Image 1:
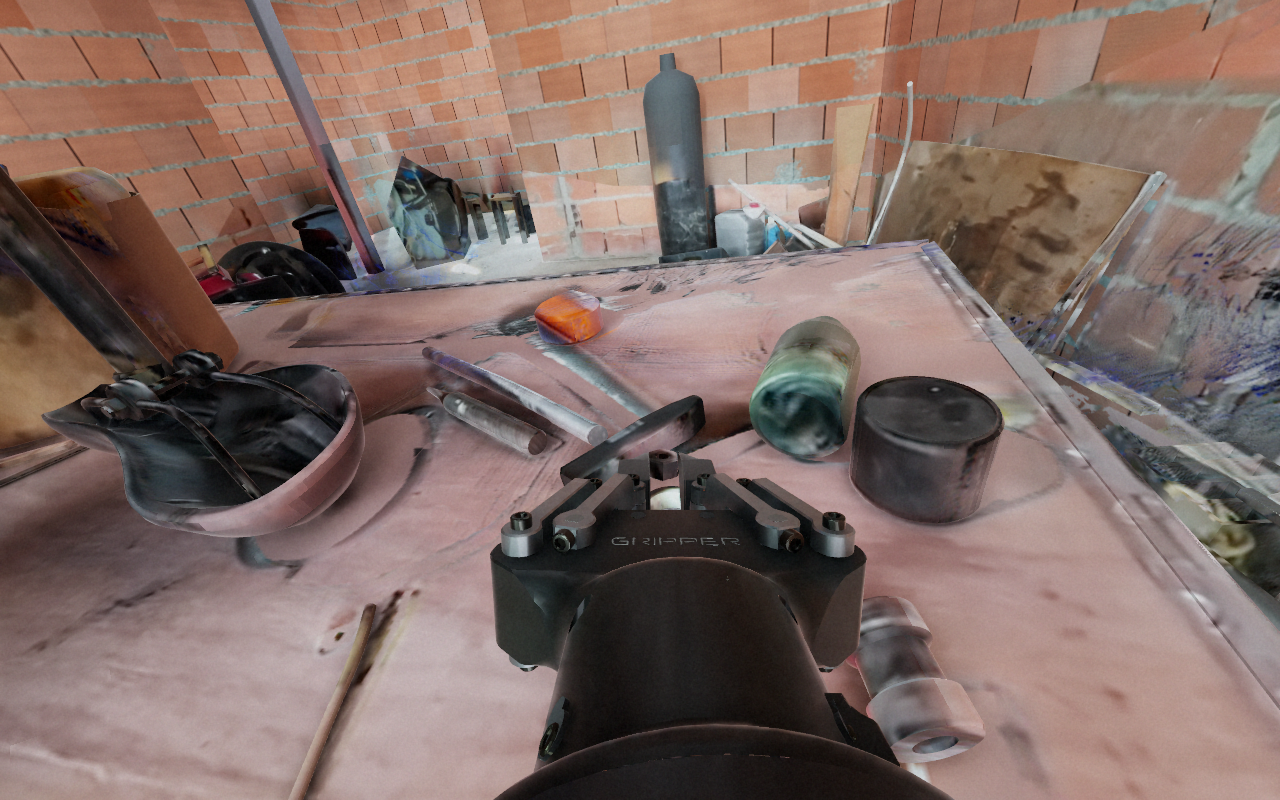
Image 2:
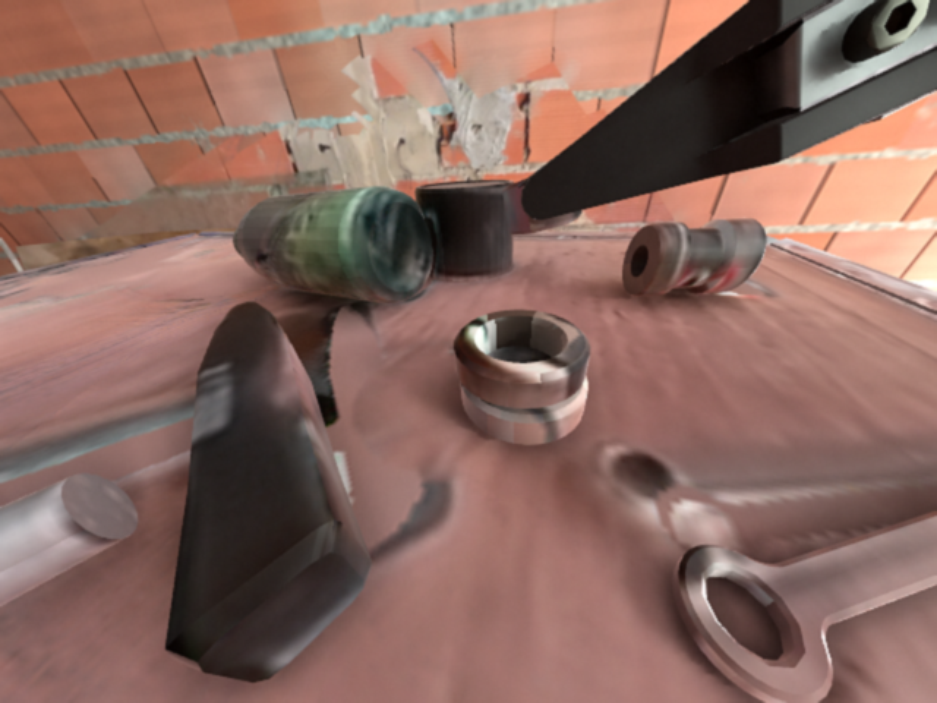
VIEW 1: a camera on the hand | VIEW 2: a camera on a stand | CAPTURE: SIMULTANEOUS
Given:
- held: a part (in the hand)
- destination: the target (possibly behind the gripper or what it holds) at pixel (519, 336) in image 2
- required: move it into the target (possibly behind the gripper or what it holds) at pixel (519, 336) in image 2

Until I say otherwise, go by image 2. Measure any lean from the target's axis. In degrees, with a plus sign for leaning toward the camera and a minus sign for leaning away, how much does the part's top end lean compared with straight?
-6°

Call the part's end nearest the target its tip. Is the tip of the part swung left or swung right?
It's swung right.

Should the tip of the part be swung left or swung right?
It should be swung left.

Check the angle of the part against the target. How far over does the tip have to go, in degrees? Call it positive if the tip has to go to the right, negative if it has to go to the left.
-12°

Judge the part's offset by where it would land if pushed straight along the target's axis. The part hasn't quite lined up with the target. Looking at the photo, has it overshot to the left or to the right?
It has overshot to the right.
